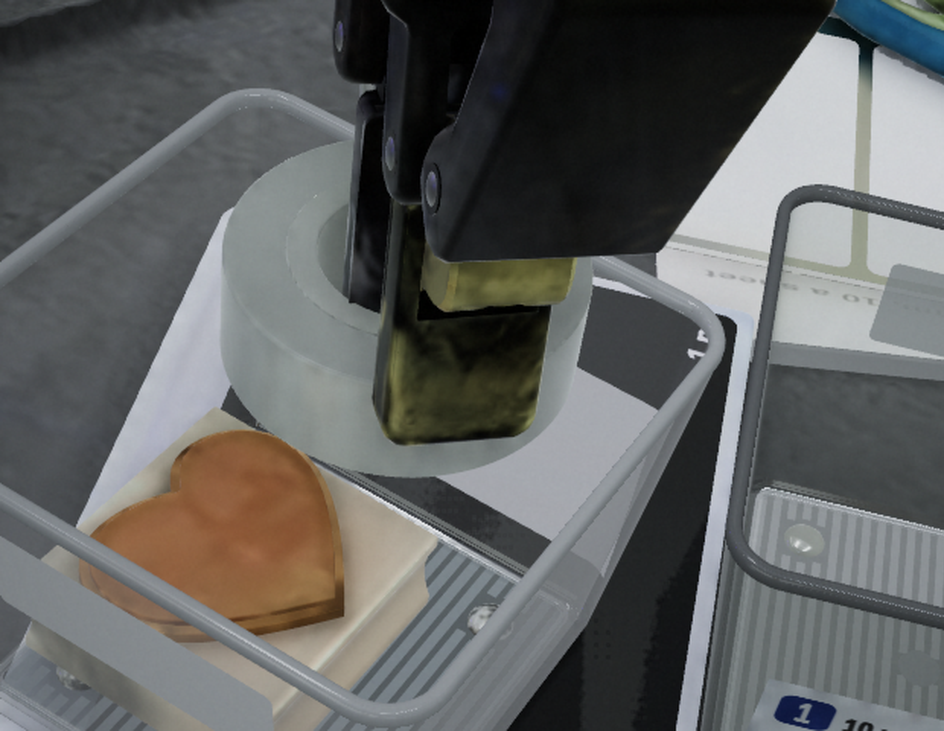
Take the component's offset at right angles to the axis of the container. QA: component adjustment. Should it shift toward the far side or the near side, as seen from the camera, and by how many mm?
Near side, 1.2 mm
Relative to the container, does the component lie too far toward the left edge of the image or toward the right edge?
It lies too far toward the right edge.
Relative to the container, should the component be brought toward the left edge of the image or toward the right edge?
It should be brought toward the left edge.
